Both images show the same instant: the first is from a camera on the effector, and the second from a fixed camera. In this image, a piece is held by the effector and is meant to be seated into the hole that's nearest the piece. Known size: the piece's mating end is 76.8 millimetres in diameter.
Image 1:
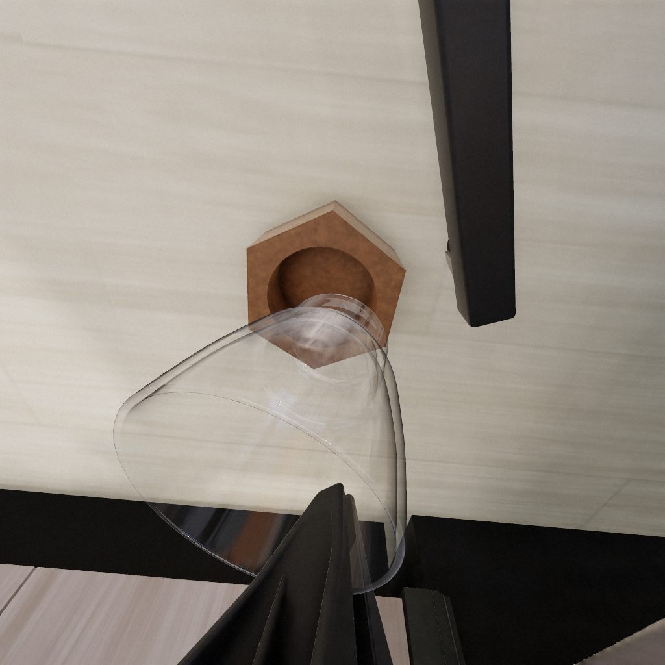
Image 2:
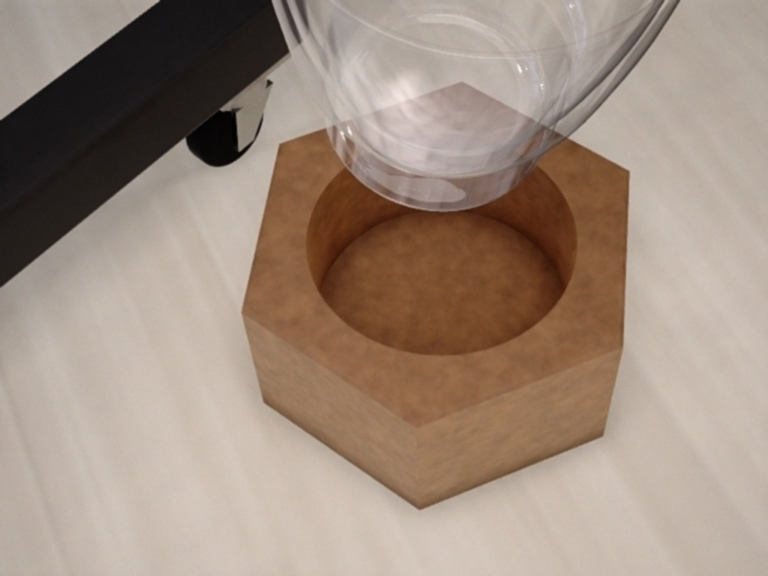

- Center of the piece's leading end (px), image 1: (336, 340)
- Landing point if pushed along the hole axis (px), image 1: (338, 310)
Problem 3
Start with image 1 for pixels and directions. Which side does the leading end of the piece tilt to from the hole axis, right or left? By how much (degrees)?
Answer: Right, 13°
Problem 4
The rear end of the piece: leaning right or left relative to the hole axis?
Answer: Left
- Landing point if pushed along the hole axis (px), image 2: (438, 202)
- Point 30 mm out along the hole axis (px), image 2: (440, 174)
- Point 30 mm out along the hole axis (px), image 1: (318, 322)
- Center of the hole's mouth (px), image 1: (321, 302)
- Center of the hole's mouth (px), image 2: (441, 238)
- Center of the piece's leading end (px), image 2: (437, 109)
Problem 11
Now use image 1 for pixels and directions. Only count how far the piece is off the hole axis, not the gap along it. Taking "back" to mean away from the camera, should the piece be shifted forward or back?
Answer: forward
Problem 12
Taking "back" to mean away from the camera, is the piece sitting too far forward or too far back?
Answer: too far back
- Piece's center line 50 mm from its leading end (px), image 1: (307, 394)
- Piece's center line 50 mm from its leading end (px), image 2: (457, 5)
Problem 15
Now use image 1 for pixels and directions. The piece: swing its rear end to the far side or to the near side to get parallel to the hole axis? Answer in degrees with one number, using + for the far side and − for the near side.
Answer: 0
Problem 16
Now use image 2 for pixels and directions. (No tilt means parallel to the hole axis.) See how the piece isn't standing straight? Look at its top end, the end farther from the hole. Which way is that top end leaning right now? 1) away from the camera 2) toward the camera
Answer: 2
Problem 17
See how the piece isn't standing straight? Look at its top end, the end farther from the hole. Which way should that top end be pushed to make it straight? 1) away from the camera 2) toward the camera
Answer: 1
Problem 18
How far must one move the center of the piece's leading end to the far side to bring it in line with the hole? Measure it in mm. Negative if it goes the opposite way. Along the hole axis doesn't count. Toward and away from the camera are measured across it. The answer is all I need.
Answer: -13.1
